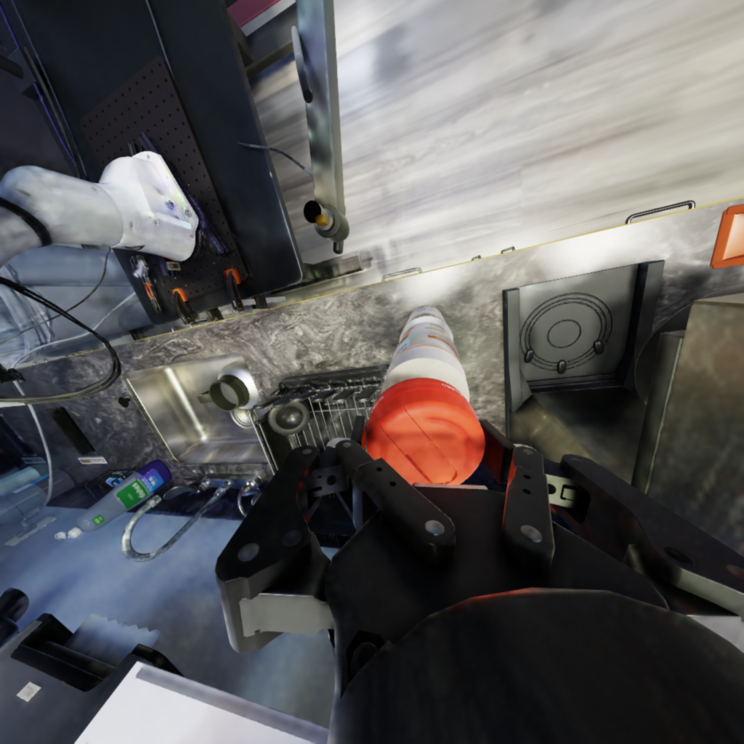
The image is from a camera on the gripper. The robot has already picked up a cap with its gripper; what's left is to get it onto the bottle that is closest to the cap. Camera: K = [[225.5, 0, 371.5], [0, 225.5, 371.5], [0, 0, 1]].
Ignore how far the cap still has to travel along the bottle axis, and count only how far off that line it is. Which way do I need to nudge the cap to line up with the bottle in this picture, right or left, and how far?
Right, 2.7 mm
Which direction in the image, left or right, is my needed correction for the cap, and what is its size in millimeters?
Right, 2.7 mm
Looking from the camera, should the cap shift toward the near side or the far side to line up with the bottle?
Near side
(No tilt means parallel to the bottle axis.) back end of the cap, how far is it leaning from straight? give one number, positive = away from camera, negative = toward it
+3°
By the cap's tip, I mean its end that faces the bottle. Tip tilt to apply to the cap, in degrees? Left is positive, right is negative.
-10°
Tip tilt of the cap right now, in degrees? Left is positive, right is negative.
+10°
